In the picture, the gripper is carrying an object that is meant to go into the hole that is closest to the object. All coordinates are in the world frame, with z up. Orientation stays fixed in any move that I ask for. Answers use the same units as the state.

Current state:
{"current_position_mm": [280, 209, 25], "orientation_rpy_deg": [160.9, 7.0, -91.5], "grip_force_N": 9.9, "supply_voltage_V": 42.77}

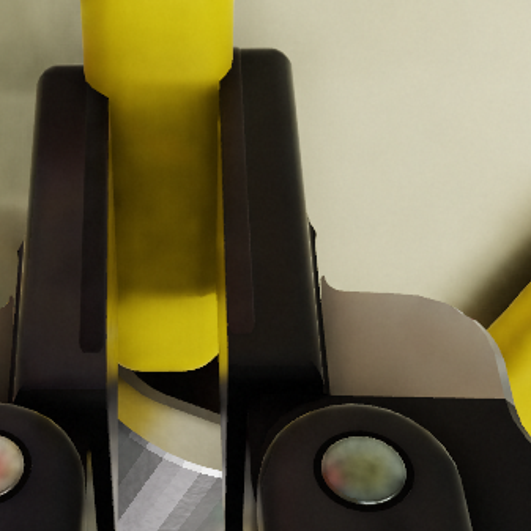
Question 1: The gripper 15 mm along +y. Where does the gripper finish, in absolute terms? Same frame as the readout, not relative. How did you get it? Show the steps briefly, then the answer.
Now at [280, 209, 25]
Move by [0, 15, 0]
x: 280 + 0 = 280
y: 209 + 15 = 224
z: 25 + 0 = 25
Answer: [280, 224, 25]
